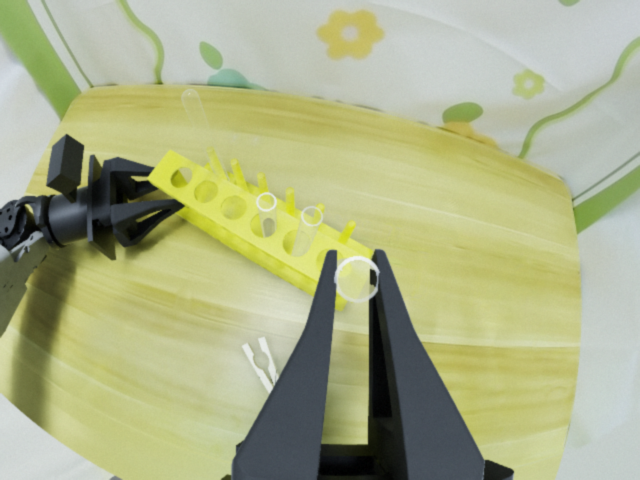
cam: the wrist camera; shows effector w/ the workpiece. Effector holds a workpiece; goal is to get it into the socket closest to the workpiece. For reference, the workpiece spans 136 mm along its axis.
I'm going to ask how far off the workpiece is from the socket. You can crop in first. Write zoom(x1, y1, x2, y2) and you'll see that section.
zoom(300, 220, 400, 320)
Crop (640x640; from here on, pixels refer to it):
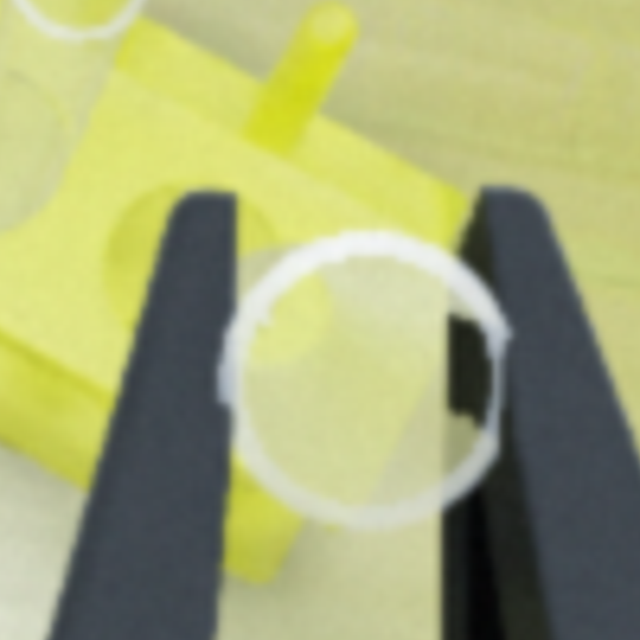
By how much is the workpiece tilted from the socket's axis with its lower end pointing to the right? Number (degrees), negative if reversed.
7
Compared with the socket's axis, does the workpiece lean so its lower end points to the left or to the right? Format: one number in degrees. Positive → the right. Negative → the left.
7
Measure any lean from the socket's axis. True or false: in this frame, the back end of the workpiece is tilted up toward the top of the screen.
False
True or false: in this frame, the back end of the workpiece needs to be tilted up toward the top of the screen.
True
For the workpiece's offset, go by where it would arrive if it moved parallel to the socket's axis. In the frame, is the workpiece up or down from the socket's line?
It's down from the line in the frame.
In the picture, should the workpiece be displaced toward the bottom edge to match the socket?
No
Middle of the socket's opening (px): (195, 270)
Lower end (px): (269, 306)
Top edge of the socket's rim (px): (194, 182)
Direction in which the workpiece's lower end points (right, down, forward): [0.04, 0.07, 1.00]
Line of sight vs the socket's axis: 15 degrees
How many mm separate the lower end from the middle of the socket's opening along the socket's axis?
Can't tell exactly from nearly end-on: about 0 to 22 mm. A look from the side would help.
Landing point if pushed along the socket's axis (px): (259, 320)
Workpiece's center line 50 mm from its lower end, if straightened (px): (353, 203)
